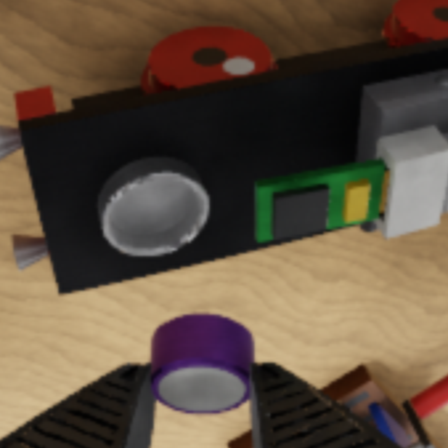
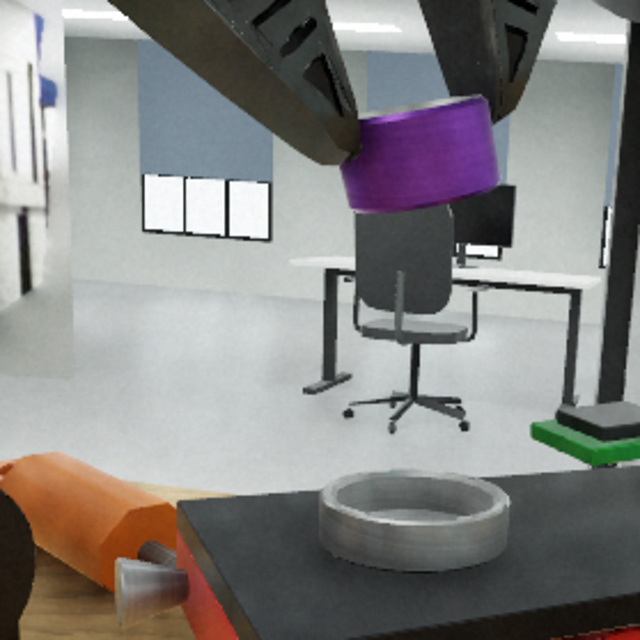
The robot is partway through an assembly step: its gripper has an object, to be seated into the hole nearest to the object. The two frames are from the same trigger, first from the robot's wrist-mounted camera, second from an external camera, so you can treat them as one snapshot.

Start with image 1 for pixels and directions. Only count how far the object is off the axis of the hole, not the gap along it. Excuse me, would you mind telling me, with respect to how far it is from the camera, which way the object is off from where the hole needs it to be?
Too near the camera
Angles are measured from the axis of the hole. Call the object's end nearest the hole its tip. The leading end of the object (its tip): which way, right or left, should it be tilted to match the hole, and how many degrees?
Left, 17°
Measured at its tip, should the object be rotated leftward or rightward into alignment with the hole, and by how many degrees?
Leftward, 17°
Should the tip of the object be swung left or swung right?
It should be swung left.
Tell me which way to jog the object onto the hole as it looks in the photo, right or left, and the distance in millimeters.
Left, 1 millimeter
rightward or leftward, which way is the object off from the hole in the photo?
rightward
